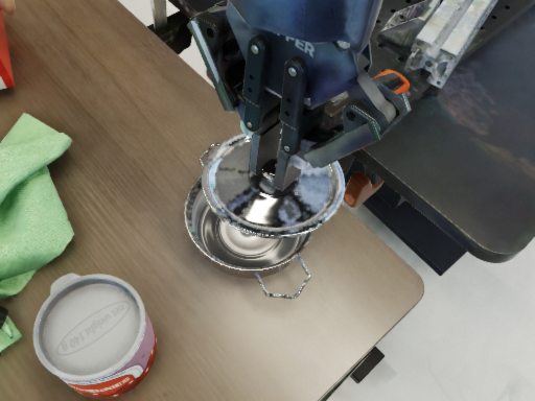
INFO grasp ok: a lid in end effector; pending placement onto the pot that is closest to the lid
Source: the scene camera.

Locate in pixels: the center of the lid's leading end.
(273, 180)
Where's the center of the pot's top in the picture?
(251, 209)
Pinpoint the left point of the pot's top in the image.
(184, 203)
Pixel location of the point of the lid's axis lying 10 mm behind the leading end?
(274, 170)
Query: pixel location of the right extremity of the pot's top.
(317, 215)
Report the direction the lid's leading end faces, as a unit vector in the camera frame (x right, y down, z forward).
[-0.05, 0.62, 0.79]
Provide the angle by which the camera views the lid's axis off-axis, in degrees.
40
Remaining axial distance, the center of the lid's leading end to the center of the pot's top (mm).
36 mm
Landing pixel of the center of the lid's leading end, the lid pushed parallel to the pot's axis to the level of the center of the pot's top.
(270, 207)
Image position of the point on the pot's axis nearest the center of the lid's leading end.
(252, 182)
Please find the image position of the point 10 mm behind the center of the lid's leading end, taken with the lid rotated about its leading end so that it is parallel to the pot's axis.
(274, 171)
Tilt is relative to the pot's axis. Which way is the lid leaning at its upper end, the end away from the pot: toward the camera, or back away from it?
Back away from it
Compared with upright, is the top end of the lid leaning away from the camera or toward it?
away
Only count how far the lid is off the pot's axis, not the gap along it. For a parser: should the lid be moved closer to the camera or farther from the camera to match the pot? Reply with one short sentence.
It should be moved closer to the camera.
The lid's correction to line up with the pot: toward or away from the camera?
Toward
